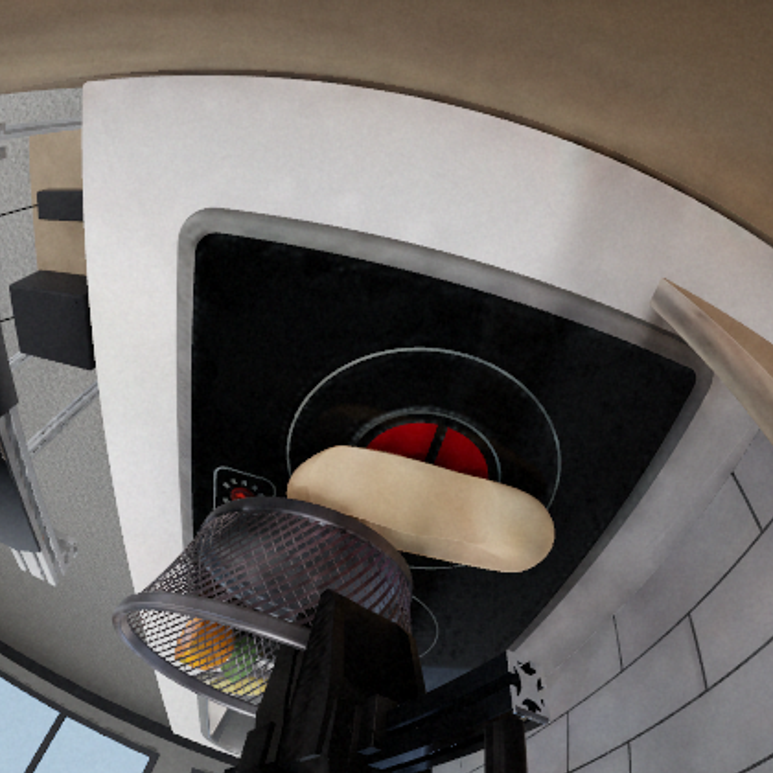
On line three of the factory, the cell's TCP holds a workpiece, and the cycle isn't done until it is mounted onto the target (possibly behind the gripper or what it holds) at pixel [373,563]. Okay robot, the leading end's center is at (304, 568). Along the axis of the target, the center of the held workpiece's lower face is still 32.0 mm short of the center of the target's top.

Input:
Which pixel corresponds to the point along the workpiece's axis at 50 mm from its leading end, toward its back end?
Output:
(261, 687)

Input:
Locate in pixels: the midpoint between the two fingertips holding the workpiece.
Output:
(356, 611)

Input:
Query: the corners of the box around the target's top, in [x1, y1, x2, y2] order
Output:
[191, 228, 705, 707]

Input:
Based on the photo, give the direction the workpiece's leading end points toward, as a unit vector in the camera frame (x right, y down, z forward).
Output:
[0.32, -0.67, 0.67]

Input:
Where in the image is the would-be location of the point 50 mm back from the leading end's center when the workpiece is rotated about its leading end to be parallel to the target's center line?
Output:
(262, 681)

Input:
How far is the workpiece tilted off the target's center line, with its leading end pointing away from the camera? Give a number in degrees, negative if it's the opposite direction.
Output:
-8

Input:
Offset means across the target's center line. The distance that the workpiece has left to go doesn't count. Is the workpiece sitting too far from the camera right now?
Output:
No

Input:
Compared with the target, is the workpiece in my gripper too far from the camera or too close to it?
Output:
It's too close to the camera.

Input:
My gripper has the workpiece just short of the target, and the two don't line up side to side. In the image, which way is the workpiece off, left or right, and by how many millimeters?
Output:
Left, 27.7 mm

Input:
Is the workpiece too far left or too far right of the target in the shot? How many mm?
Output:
Left, 27.7 mm
